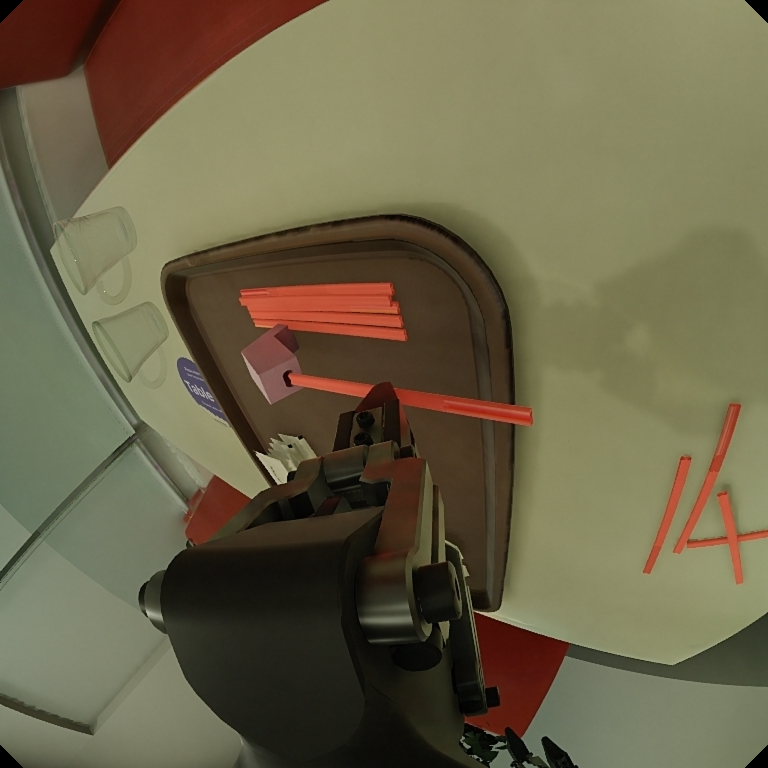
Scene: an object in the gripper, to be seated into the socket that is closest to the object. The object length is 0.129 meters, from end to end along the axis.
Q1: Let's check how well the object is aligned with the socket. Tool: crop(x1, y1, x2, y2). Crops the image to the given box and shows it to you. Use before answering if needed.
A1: crop(240, 340, 340, 440)
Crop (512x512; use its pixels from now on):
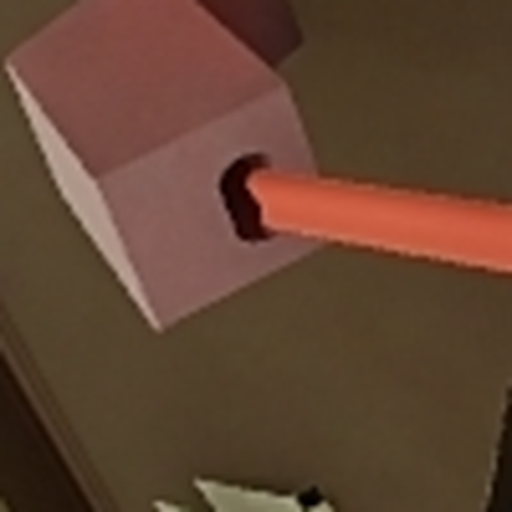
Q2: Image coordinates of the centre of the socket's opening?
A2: (256, 198)
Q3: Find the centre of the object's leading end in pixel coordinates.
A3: (265, 198)
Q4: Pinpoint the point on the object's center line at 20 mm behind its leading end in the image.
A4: (378, 217)
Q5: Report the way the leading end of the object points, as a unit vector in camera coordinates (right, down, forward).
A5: [-0.74, -0.10, 0.66]
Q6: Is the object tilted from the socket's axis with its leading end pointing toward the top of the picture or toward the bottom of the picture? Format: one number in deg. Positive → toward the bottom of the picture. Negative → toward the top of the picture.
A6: 12
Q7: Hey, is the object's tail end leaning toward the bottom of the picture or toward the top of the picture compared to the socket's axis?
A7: up
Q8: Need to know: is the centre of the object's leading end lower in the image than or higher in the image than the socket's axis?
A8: higher
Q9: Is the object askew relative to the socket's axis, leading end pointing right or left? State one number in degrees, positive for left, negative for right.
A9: 16
